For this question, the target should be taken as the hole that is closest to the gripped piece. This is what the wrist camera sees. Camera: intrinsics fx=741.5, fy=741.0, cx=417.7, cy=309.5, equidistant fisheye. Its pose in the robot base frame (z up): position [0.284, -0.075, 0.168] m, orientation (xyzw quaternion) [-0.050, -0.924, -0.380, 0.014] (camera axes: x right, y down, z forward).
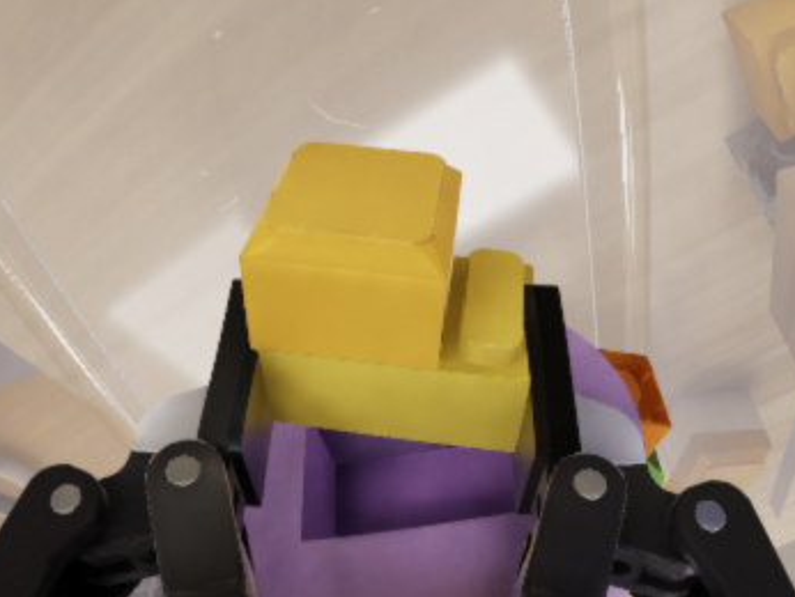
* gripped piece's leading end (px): [398, 375]
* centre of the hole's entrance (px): [417, 455]
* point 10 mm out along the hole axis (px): [408, 428]
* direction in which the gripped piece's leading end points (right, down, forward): [-0.06, 0.75, 0.66]
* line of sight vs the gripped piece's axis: 43 degrees
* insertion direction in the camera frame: [0.19, 0.69, 0.70]
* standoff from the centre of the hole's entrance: 1.85 cm
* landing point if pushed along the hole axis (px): [417, 429]
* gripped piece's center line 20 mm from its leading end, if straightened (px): [374, 305]
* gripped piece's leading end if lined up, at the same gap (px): [399, 402]

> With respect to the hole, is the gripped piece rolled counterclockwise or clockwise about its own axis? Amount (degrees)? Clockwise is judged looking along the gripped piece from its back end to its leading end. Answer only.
10 degrees clockwise

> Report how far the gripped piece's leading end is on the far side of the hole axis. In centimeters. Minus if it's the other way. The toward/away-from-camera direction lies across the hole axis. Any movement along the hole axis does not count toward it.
0.66

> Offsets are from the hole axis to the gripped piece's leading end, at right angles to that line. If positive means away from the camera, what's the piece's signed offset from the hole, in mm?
+6.6 mm

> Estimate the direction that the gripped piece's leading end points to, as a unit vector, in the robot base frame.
[0.14, 0.99, 0.05]

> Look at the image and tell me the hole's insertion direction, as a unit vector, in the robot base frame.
[-0.11, 0.99, 0.00]

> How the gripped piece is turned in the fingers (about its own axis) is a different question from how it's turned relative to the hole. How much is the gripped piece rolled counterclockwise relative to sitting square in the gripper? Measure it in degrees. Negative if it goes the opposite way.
-6

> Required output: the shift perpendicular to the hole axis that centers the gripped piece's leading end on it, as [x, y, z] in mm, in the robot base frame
[0.2, 0.0, 6.8]

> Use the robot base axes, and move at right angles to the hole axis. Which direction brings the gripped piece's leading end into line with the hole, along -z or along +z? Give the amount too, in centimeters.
0.68 cm +z

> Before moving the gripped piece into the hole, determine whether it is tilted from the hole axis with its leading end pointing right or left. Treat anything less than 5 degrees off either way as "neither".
left

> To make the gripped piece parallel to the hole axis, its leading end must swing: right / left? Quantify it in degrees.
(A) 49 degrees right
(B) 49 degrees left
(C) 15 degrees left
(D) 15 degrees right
D
